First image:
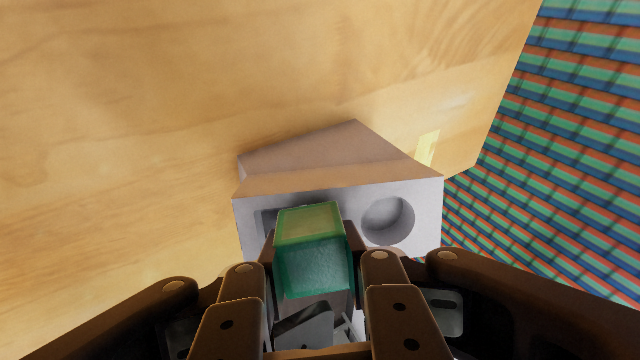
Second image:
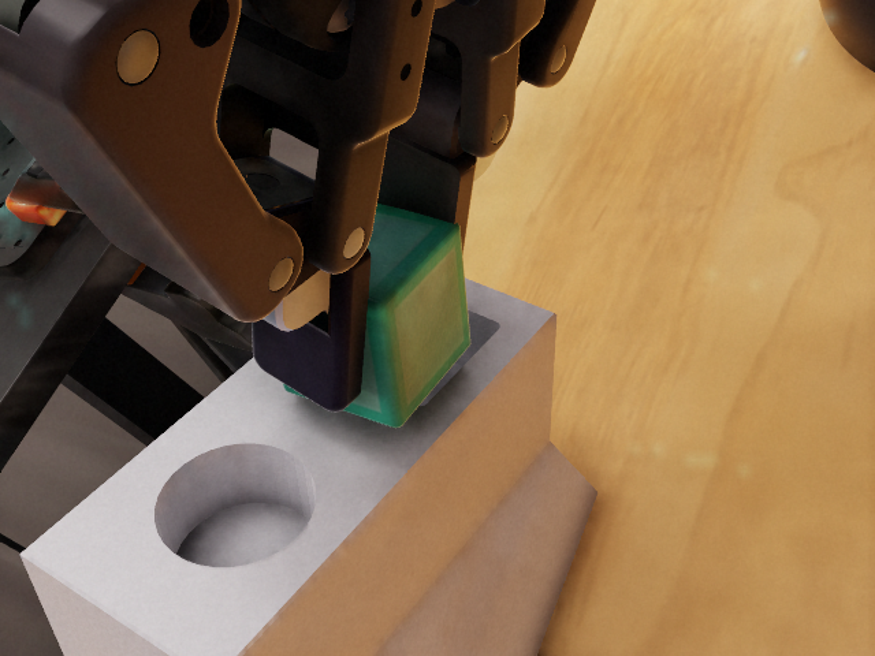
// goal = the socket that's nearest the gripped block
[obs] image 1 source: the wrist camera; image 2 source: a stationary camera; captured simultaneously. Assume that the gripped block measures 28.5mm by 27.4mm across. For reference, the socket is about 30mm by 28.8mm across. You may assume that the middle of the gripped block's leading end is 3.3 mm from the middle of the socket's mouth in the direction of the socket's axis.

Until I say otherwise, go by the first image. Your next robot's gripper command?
Tilt the gripped block's back end 4.8 degrees towards the camera, pivoting on its leading end. Roll it 4.4 degrees clockwise, as seen from its back end. Shift the gripped block 12 mm left and 4 mm away from the camera. Then push it straight in.

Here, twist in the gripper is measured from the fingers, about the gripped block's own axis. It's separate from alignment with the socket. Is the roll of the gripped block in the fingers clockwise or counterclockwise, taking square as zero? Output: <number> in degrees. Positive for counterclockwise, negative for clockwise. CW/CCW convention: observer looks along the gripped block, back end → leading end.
+5.0

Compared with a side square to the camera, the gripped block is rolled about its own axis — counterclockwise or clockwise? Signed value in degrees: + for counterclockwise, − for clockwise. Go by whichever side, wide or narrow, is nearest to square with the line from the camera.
+6.3

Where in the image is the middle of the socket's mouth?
[287, 233]

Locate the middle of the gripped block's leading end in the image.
[311, 228]

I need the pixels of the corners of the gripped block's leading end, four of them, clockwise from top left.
[277, 209], [336, 199], [343, 245], [289, 255]

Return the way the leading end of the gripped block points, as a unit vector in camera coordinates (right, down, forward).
[-0.07, -0.37, 0.93]

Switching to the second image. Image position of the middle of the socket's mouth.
[406, 339]

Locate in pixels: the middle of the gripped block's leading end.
[379, 368]

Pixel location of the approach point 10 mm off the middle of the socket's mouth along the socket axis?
[404, 302]

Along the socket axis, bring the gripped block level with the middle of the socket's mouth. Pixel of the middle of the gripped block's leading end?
[380, 380]

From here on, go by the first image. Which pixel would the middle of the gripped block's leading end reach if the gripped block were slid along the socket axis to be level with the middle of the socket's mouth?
[311, 225]

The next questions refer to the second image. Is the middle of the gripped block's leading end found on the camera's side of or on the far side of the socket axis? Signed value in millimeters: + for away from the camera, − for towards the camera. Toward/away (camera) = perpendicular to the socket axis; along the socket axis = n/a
-12

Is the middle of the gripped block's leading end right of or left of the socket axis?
Left

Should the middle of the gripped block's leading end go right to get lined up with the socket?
Yes

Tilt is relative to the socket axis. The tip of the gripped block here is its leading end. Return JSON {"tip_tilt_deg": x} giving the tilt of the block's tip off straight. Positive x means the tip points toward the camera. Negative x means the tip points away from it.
{"tip_tilt_deg": 3.3}

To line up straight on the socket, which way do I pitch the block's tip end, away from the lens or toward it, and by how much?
Away from the lens, 3.3°
